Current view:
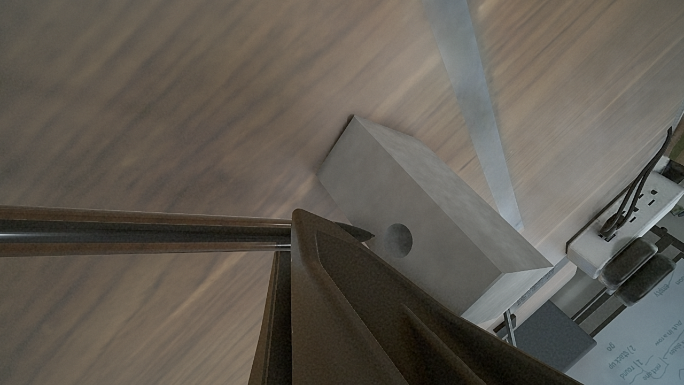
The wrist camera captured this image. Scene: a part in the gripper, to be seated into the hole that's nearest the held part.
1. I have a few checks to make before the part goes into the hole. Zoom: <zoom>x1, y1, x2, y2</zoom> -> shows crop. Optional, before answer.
<zoom>320, 160, 450, 290</zoom>
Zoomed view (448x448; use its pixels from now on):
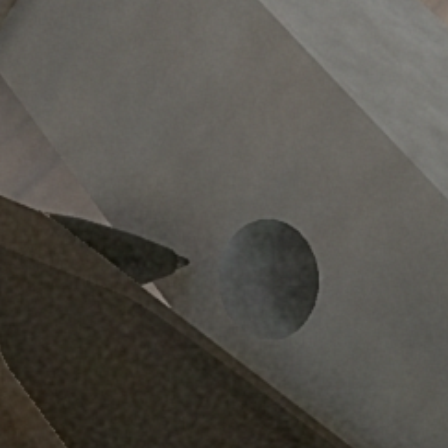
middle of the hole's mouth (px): (267,279)
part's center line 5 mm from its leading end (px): (151,261)
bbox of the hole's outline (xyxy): [218, 219, 318, 340]
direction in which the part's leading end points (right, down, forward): [0.70, 0.09, 0.71]
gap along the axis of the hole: 1 mm
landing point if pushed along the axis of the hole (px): (191,262)

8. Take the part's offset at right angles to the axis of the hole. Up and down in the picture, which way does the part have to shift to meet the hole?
Down

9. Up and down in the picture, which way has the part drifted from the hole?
Up

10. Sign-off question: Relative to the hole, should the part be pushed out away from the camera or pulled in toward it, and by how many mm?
In toward the camera, 9 mm

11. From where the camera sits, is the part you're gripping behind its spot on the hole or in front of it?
Behind
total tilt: 1°
